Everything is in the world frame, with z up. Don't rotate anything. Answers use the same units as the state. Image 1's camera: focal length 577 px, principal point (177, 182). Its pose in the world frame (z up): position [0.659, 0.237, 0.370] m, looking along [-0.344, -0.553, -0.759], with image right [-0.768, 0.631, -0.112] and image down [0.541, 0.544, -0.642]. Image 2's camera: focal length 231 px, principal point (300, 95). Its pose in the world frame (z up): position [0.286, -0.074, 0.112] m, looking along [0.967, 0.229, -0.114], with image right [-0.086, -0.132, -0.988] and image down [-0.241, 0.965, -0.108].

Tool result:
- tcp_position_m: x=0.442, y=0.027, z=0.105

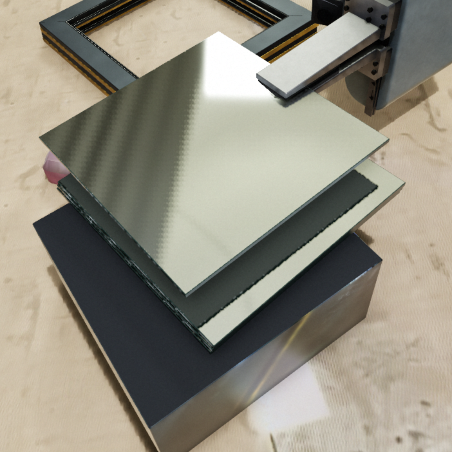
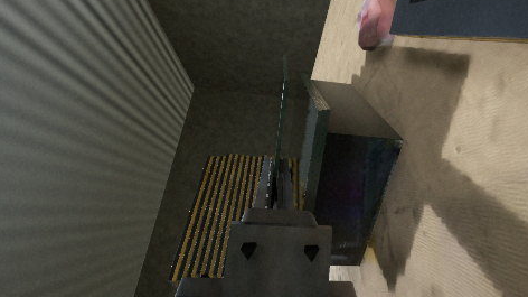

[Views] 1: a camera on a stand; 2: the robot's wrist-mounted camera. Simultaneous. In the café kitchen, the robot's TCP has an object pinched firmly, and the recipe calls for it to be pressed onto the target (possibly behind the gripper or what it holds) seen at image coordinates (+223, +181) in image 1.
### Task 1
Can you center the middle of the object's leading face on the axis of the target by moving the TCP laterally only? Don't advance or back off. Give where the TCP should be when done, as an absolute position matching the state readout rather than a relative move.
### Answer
x=0.446, y=0.047, z=0.105
